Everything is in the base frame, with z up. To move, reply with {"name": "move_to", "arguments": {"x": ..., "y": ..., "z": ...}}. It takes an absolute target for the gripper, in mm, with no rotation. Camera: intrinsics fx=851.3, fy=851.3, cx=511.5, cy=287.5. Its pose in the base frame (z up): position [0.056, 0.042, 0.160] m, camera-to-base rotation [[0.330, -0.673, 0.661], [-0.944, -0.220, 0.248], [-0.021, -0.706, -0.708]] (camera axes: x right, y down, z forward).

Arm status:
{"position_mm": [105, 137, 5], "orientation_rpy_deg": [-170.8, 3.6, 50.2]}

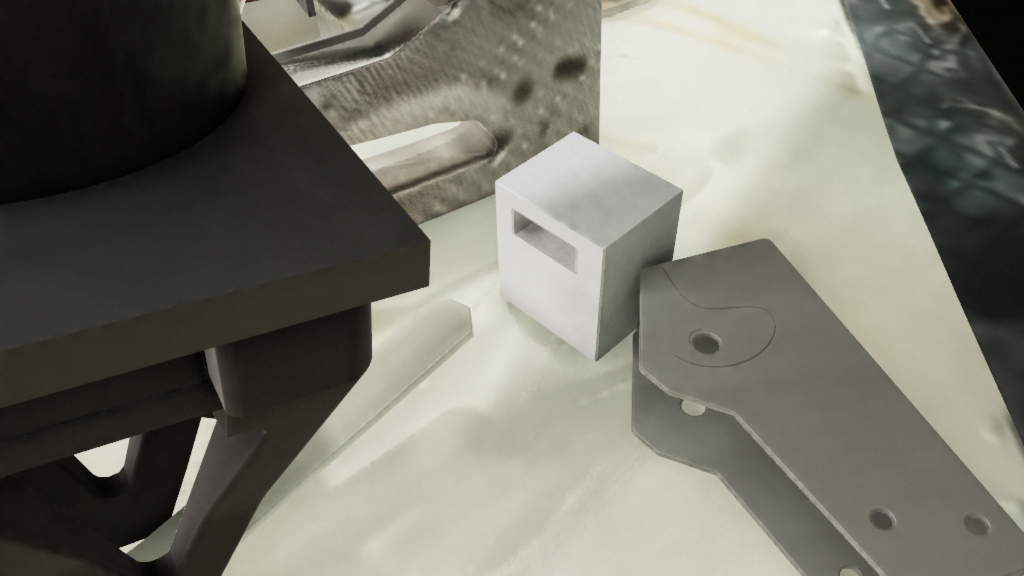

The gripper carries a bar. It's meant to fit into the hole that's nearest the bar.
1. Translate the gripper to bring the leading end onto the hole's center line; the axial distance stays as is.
{"name": "move_to", "arguments": {"x": 105, "y": 137, "z": 8}}
